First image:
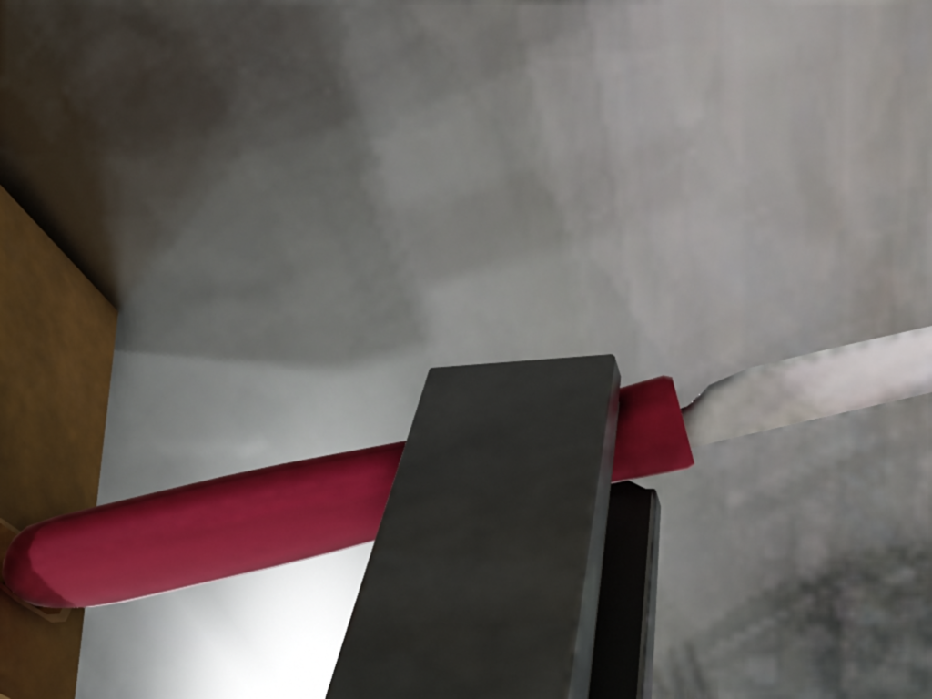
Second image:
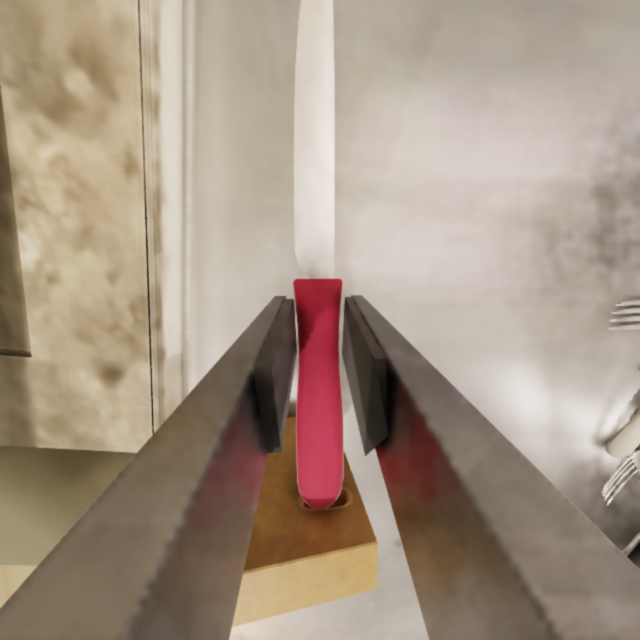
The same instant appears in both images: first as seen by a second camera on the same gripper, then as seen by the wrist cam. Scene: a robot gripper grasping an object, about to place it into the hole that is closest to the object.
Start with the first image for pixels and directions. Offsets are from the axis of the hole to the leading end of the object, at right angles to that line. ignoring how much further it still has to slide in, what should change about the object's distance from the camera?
make it farther
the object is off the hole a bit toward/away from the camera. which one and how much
toward, 4 mm
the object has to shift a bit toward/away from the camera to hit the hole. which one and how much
away, 4 mm
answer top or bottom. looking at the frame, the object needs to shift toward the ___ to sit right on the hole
top
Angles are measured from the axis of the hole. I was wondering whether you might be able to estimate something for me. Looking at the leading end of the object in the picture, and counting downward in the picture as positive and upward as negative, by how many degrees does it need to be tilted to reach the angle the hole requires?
+2°
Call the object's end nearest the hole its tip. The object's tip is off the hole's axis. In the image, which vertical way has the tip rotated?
Up
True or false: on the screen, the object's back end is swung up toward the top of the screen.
False
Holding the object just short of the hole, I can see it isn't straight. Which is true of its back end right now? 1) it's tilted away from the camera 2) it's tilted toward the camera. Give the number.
2
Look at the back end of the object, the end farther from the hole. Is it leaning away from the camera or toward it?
Toward it
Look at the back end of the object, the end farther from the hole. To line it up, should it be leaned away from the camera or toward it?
Away
